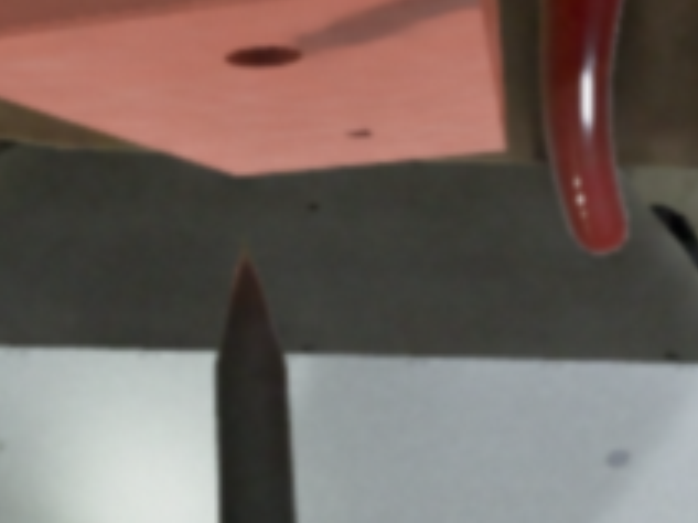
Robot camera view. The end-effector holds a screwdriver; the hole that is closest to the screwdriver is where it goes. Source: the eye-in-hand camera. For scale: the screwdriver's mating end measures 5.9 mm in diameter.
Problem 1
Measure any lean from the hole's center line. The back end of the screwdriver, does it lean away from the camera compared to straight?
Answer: No
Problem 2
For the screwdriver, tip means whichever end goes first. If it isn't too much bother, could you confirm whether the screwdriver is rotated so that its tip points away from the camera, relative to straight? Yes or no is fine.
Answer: Yes
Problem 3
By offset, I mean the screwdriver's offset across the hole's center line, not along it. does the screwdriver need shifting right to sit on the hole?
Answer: yes
